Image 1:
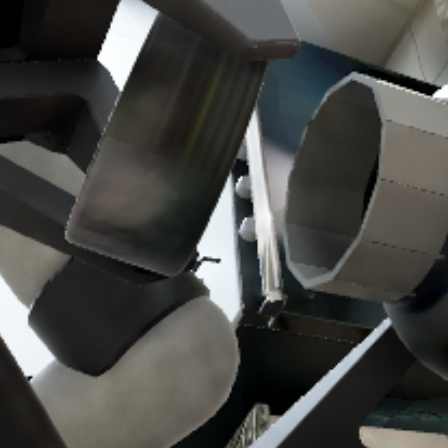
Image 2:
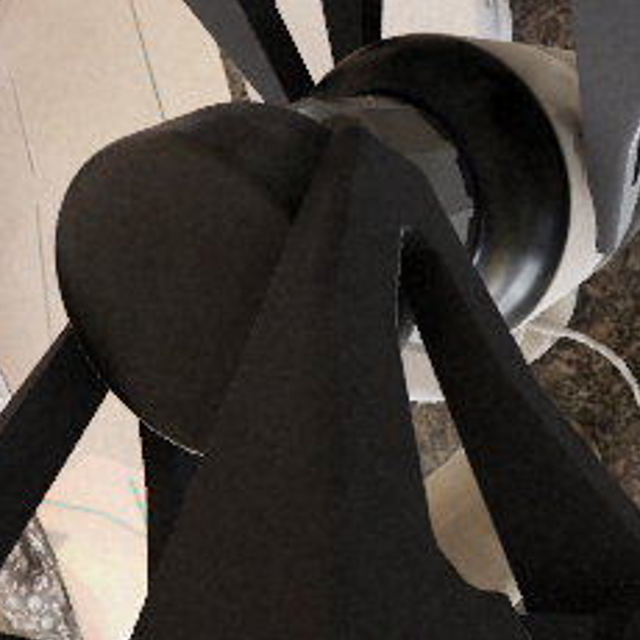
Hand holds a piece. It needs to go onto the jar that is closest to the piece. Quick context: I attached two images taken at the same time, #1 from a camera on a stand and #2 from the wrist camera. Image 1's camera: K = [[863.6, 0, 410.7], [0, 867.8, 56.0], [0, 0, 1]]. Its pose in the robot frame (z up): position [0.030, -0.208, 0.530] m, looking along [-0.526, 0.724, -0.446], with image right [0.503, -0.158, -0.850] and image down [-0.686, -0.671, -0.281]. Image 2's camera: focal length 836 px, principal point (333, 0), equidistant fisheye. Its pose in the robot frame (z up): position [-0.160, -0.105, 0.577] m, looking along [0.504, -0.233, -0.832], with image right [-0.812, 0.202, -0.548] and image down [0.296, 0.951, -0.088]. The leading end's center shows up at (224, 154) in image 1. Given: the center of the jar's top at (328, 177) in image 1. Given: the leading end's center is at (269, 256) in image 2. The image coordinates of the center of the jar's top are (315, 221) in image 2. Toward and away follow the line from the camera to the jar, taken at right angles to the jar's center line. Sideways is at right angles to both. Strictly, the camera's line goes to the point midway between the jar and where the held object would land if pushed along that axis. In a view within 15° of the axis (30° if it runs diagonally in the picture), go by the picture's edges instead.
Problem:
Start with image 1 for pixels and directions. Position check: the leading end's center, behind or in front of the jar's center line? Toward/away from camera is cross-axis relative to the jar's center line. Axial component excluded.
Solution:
behind
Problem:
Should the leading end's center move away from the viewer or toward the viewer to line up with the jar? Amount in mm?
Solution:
toward, 5 mm
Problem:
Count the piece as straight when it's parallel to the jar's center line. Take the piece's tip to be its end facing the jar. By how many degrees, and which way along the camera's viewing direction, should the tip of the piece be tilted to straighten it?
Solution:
11° away from the camera
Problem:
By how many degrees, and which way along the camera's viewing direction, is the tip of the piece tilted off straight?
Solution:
11° toward the camera
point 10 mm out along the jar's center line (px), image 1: (279, 165)
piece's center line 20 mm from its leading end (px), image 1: (118, 115)
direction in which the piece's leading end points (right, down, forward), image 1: [0.89, 0.38, 0.24]
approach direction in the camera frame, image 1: [0.85, 0.28, 0.45]
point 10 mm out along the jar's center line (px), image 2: (279, 229)
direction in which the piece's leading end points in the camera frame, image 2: [0.44, -0.10, 0.89]
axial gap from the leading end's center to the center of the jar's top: 19 mm
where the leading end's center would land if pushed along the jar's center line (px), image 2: (341, 237)
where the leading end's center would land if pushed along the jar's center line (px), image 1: (317, 176)
